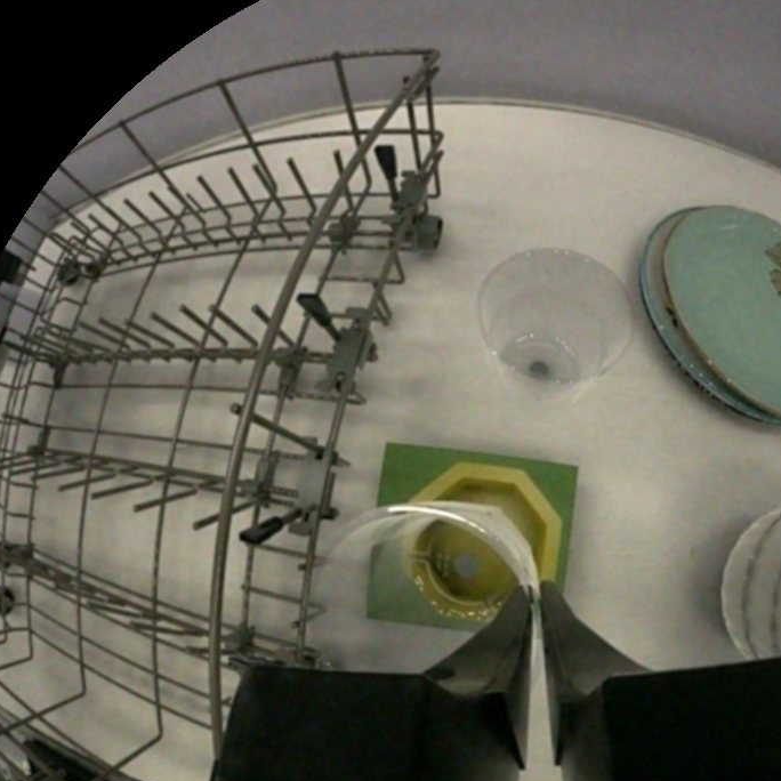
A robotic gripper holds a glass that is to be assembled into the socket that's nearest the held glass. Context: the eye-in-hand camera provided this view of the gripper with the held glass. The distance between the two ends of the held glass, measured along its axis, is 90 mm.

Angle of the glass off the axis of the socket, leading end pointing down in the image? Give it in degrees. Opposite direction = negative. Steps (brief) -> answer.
Leading end at (469, 562)
50 mm back along its center line: (445, 594)
If it were straight, that would be at (463, 569)
The difference has a component of 24.9 px down in the image
At about 2.46 px/mm, that's 24.9 / 2.46 = 10.1 mm
Its tail end leans asin(10.1 / 50) = 12° that way, so its leading end points up in the image
Final answer: -12
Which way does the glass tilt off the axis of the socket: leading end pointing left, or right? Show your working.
Leading end at (469, 562)
50 mm back along its center line: (445, 594)
If it were straight, that would be at (463, 569)
The difference has a component of 18.4 px left
At about 2.45 px/mm, that's 18.4 / 2.45 = 7.5 mm
Its tail end leans asin(7.5 / 50) = 9° that way, so its leading end points right
Final answer: right
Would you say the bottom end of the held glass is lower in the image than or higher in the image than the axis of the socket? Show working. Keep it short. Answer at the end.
Leading end at (469, 562), socket at (481, 543)
Gap along the axis ≈ 9.1 mm
Pushed straight in, it lands at (470, 561)
Its miss has a component of 18.4 px down in the image
Scale that way ≈ 1.85 px/mm
Offset = 18.4 / 1.85 = 9.9 mm
Final answer: lower
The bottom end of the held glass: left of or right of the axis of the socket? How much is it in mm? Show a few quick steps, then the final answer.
Leading end at (469, 562), socket at (481, 543)
Gap along the axis ≈ 9.1 mm
Pushed straight in, it lands at (470, 561)
Its miss has a component of 11.1 px left
Scale that way ≈ 1.85 px/mm
Offset = 11.1 / 1.85 = 6.0 mm
Final answer: 6.0 mm left
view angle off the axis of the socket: 1°
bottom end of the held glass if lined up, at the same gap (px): (480, 543)
